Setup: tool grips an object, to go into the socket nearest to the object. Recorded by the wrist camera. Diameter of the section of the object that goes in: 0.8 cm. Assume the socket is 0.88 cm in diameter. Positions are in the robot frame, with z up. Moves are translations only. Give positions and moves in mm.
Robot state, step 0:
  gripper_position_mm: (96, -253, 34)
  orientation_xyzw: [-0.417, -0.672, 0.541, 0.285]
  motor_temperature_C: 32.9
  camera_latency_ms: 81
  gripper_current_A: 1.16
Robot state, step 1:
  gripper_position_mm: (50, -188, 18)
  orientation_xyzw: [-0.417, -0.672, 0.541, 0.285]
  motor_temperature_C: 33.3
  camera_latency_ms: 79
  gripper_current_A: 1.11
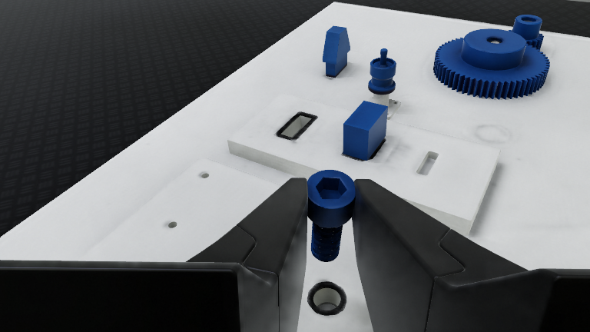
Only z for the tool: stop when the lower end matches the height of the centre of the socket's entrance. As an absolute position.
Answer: (50, -188, -5)
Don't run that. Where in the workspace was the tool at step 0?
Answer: (96, -253, 34)
